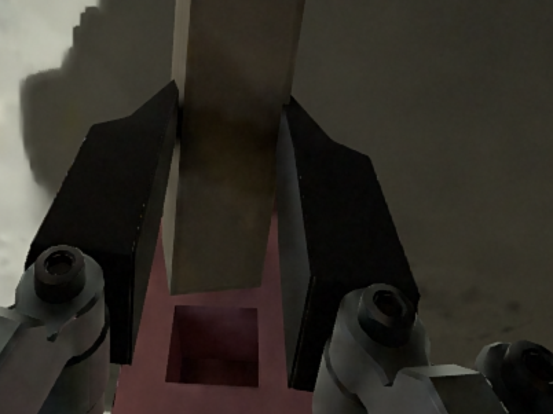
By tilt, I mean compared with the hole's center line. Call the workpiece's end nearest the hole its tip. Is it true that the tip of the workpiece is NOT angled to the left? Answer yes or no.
no

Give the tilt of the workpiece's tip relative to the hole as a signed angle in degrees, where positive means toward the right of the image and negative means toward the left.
-8°

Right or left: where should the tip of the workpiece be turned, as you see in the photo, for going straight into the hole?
right

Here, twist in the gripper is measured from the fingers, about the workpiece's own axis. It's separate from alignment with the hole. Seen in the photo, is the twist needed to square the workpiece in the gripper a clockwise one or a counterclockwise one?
It's a clockwise twist.

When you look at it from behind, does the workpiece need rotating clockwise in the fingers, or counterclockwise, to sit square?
clockwise

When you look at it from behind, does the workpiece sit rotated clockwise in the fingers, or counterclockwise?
counterclockwise

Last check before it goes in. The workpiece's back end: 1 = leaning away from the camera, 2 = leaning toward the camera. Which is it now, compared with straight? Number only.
1

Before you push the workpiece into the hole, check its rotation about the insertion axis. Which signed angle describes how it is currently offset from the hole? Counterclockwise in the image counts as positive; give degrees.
+14°

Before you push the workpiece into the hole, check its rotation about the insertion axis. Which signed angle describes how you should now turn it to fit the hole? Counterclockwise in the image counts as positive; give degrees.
-14°

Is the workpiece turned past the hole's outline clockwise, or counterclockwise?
counterclockwise
